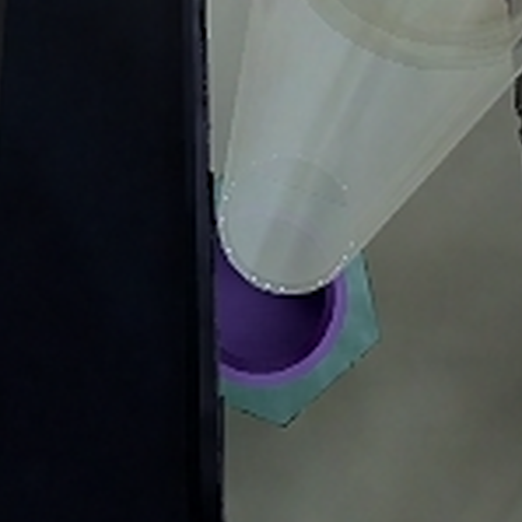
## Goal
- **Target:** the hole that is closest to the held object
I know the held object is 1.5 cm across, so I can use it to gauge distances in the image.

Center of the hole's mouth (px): [258, 293]
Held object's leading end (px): [288, 220]
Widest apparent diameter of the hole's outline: 160 px
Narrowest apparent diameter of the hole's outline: 152 px
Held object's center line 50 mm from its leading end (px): [314, 165]
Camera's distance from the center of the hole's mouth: 22.5 cm
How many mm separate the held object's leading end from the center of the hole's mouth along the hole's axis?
Hard to tell from nearly end-on: about 0 to 19 mm. A look from the side would settle it.
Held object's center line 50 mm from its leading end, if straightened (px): [294, 202]
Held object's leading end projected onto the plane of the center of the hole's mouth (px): [288, 221]
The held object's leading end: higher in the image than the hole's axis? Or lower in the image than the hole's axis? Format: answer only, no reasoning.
Higher
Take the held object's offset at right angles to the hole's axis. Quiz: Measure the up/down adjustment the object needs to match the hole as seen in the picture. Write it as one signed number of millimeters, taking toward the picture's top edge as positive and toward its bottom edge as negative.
-7 mm
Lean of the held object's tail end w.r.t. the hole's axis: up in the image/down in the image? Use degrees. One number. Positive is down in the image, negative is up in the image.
-3
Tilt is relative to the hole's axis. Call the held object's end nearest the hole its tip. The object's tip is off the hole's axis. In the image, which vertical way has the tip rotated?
Down
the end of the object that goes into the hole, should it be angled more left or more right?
right
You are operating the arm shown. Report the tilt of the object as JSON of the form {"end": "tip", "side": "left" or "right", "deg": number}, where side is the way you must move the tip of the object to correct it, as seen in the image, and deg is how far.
{"end": "tip", "side": "right", "deg": 2}
